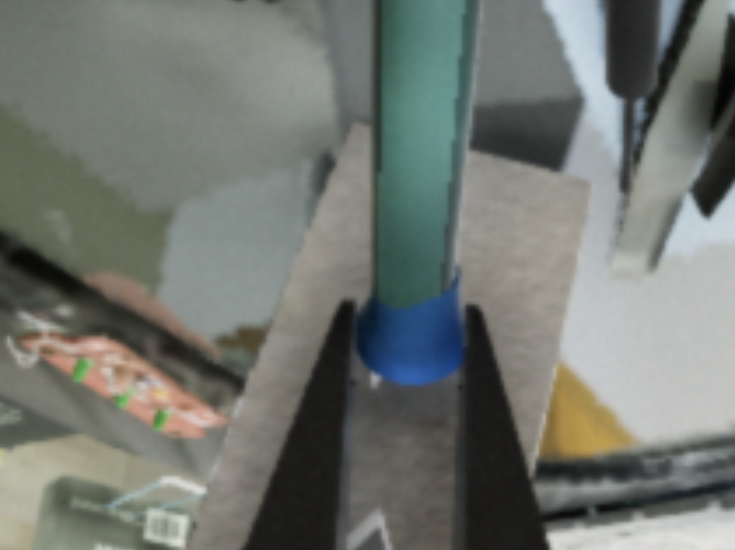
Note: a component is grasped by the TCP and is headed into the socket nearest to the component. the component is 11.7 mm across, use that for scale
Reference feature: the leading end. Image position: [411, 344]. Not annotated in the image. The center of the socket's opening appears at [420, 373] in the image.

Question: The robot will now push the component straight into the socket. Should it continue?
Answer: Not yet. Swing the component's tail end 14° nearer to the camera, pivoting on its leading end. Move the component 1 mm to the right and 5 mm further from the camera. Then push it straight in.
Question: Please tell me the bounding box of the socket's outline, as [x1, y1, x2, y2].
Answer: [371, 328, 468, 420]
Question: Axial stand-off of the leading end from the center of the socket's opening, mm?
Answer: 18 mm
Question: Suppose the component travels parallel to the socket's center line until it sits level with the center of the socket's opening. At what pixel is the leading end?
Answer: [406, 405]
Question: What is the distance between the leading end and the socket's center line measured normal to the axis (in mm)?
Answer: 5 mm
